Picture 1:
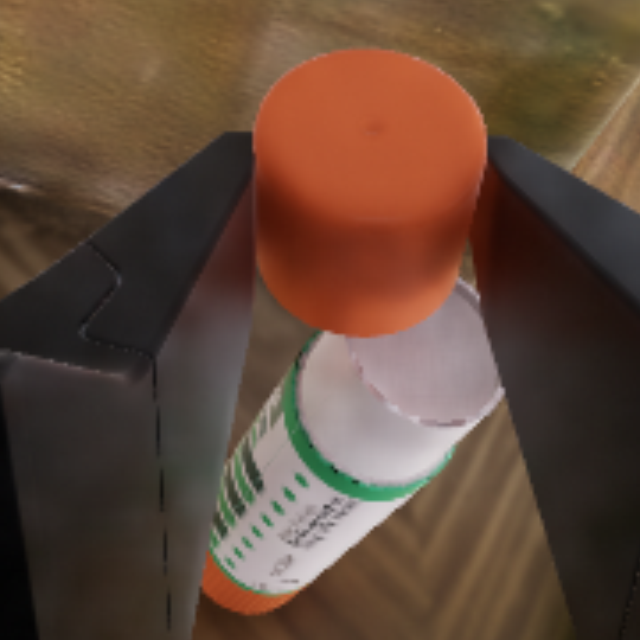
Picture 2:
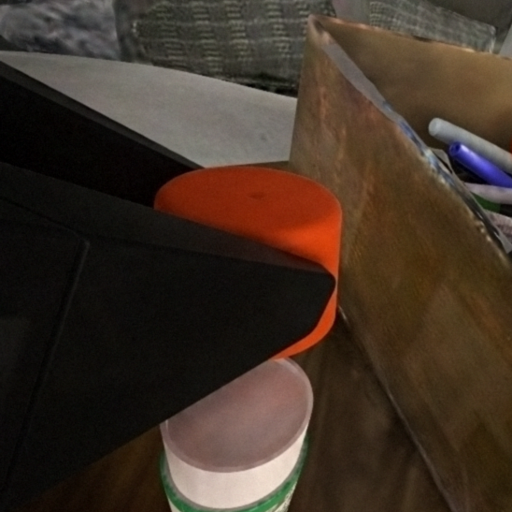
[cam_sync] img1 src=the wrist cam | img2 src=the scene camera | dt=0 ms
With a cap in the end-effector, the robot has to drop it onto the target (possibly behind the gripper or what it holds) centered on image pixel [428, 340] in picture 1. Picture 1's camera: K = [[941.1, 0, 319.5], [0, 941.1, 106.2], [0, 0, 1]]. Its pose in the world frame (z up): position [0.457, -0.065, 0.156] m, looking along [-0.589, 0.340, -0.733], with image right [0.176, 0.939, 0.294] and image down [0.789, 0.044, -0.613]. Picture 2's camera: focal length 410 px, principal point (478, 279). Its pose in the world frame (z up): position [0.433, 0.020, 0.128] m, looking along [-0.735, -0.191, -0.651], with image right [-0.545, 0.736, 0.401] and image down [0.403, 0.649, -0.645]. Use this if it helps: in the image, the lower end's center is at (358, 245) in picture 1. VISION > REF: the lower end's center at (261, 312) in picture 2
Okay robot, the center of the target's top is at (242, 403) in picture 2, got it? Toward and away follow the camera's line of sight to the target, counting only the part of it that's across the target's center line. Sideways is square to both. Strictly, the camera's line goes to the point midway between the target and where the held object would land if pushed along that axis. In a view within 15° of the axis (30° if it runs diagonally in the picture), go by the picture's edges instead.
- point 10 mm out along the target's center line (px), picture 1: (459, 304)
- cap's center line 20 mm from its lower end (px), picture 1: (369, 144)
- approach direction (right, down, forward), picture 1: [-0.29, 0.61, 0.73]
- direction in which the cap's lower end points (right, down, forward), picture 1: [-0.03, 0.67, 0.75]
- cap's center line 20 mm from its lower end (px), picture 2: (256, 214)
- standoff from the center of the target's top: 7.3 mm
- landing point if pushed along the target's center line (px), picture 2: (259, 334)
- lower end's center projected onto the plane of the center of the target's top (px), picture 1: (340, 273)
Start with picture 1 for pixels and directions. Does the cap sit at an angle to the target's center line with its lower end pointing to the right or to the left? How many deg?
right, 14°
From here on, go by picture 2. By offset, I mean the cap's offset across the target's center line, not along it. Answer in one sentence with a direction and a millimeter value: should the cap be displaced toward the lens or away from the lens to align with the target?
It should be displaced 14.1 mm toward the lens.
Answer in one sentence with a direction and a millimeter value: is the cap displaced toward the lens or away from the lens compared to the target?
It is displaced 14.1 mm away from the lens.
